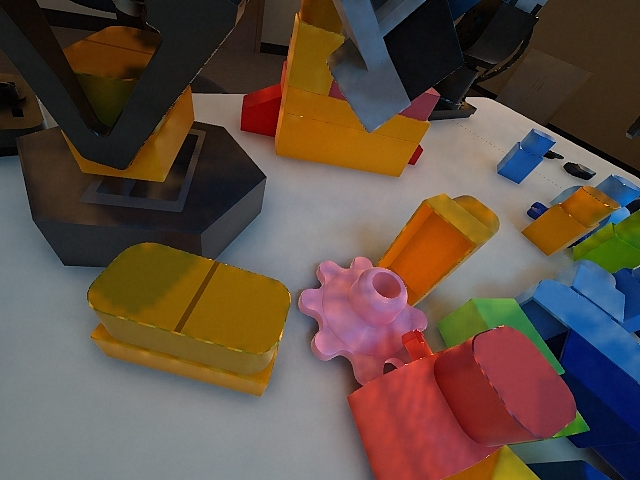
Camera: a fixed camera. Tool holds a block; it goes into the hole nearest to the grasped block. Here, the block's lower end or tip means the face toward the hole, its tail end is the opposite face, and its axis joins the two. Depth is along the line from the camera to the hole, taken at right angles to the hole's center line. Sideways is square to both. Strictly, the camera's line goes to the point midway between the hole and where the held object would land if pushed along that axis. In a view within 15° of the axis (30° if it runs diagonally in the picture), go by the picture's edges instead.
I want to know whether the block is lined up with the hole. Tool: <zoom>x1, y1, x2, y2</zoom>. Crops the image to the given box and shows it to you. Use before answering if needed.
<zoom>0, 0, 240, 240</zoom>
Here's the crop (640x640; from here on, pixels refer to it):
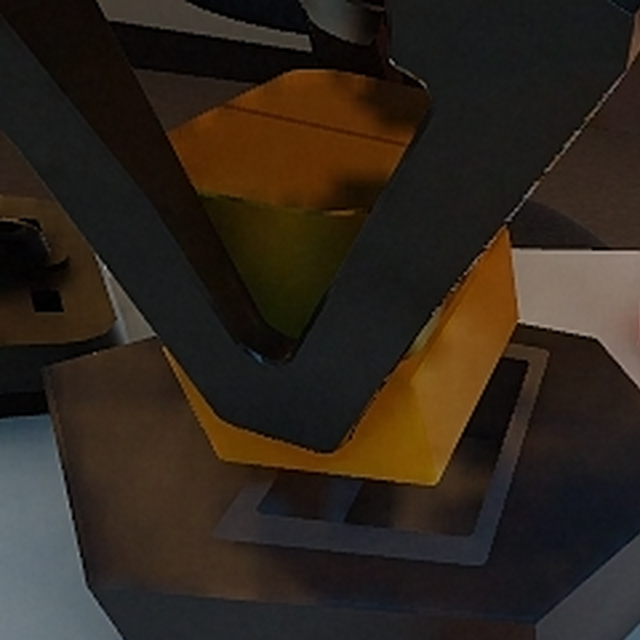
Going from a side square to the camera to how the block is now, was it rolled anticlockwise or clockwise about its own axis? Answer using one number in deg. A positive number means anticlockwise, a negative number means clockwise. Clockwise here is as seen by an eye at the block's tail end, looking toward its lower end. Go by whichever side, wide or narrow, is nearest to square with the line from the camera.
-24
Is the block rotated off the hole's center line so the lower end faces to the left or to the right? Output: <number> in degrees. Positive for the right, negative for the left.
3
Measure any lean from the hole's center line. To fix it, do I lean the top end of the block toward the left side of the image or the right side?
Right side
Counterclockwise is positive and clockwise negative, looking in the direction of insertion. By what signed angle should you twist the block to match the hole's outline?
+3°
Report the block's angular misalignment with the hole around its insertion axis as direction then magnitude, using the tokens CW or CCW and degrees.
CW 3
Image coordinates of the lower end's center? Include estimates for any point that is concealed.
(395, 376)
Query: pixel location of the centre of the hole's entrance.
(416, 423)
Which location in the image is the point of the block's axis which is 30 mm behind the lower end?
(348, 200)
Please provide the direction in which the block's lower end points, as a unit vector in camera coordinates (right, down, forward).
[-0.23, 0.65, 0.72]
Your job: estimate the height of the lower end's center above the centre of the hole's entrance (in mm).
9 mm
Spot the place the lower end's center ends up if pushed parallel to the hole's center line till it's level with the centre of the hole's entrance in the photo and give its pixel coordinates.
(404, 420)
